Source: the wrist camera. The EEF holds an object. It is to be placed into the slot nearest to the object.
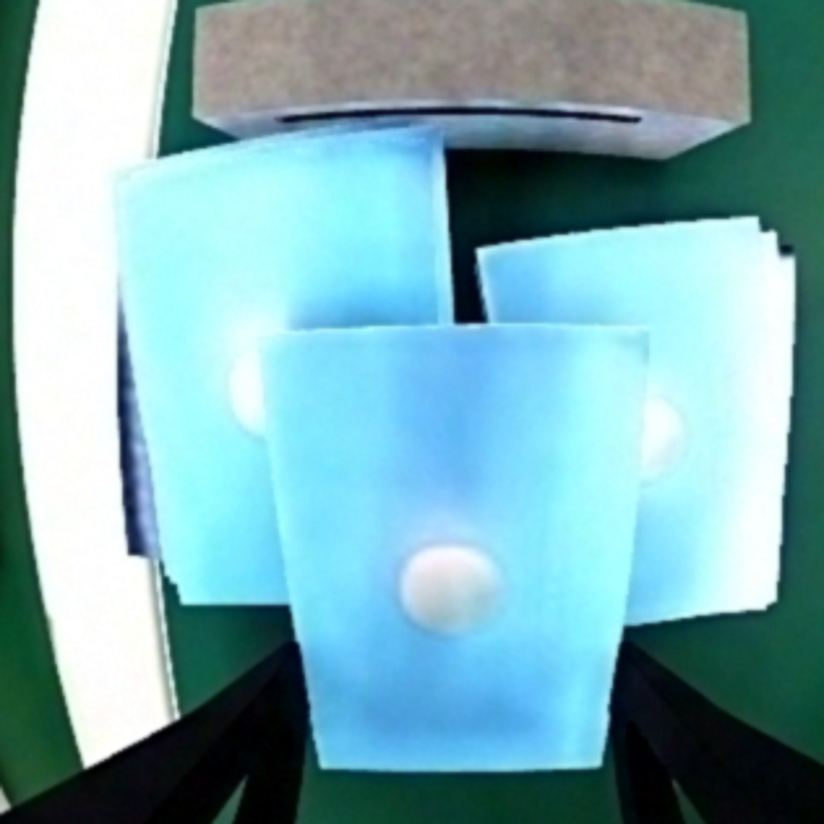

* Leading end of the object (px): [452, 325]
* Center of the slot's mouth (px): [457, 111]
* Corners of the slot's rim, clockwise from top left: [271, 117], [644, 117], [636, 123], [280, 123]
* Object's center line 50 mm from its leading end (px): [458, 623]
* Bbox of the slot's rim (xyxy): [271, 117, 644, 123]
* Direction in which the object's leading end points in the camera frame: [-0.02, -0.91, -0.41]

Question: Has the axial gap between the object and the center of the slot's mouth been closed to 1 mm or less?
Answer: No
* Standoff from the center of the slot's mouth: 35.5 mm
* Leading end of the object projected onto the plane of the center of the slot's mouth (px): [452, 83]
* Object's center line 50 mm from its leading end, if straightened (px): [451, 629]

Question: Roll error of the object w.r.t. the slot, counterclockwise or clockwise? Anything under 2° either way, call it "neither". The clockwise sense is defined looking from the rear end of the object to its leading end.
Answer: neither

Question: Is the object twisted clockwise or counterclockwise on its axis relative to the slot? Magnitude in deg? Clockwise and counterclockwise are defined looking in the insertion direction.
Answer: 0°

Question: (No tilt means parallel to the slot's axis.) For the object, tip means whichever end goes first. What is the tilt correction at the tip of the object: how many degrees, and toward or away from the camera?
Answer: 2° away from the camera

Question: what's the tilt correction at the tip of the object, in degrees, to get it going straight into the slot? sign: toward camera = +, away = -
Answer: -2°

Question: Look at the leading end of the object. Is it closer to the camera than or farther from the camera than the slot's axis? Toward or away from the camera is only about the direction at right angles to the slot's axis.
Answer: Closer

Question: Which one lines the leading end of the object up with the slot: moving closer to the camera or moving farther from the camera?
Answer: Farther

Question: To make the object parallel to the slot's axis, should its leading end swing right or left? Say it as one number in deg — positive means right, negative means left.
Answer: 1
